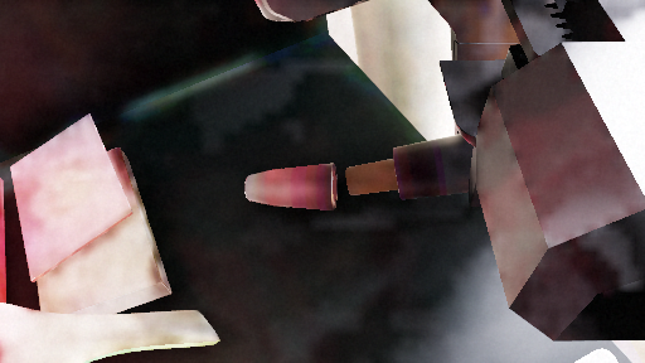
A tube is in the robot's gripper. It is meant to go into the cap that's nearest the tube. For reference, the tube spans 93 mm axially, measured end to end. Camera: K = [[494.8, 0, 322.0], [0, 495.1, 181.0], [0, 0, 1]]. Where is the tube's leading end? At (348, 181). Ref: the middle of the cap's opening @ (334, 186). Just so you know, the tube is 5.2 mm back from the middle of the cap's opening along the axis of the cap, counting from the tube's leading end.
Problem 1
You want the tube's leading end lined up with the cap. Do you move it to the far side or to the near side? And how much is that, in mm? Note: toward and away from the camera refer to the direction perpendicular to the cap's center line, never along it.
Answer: Unclear from this view: somewhere between 14.0 mm to the near side and 2.0 mm to the far side. I'd look again from closer, or from another side.

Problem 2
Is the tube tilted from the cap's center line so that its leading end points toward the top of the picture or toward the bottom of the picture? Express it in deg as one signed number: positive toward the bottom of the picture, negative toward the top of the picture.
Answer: 8.6

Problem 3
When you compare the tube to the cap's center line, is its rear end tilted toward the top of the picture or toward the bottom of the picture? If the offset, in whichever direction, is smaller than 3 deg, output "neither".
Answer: up

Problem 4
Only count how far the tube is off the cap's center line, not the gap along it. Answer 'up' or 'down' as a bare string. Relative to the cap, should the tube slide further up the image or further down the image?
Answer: down

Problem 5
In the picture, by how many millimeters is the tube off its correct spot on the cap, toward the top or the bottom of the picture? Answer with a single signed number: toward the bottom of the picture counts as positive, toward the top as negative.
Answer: -2.0 mm

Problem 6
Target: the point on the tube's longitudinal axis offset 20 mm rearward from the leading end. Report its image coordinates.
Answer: (398, 173)

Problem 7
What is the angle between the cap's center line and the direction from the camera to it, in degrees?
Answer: 82.4

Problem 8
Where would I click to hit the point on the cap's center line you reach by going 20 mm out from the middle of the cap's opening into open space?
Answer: (385, 186)

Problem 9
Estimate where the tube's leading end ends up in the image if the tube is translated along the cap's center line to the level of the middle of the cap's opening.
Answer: (335, 181)
